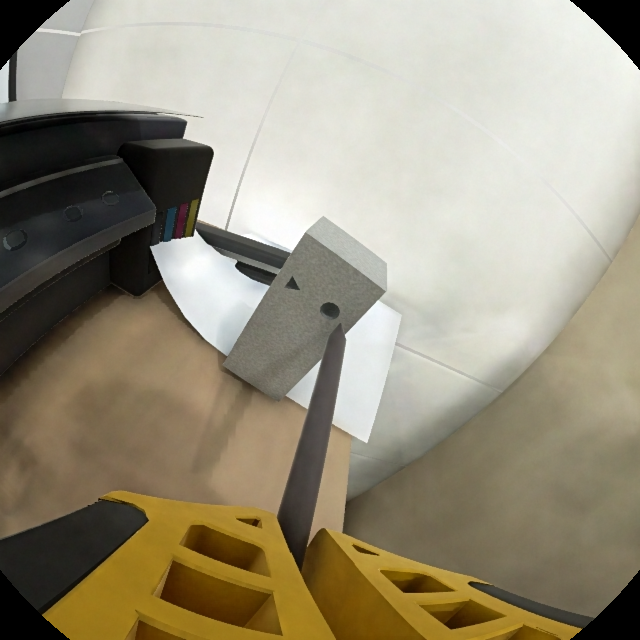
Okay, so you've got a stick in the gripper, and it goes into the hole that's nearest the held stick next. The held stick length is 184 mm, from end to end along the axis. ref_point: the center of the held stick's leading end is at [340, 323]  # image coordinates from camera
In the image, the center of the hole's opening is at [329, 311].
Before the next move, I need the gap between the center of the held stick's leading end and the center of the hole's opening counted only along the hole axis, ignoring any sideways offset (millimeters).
6.1 mm

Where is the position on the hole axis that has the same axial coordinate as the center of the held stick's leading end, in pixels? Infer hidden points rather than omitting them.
[327, 317]

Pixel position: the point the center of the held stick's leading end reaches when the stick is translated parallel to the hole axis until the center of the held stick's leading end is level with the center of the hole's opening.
[342, 317]

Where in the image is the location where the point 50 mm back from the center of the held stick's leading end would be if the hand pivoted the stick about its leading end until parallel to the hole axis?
[317, 403]

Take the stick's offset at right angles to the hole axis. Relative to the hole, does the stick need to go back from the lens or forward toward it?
Forward toward the lens, 1.0 mm.

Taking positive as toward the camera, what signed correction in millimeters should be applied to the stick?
+1.0 mm

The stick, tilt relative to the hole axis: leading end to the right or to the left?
left

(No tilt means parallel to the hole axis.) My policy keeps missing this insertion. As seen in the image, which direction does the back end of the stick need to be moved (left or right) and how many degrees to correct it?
Left, 1.8 degrees

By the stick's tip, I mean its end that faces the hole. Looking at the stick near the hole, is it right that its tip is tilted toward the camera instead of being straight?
No
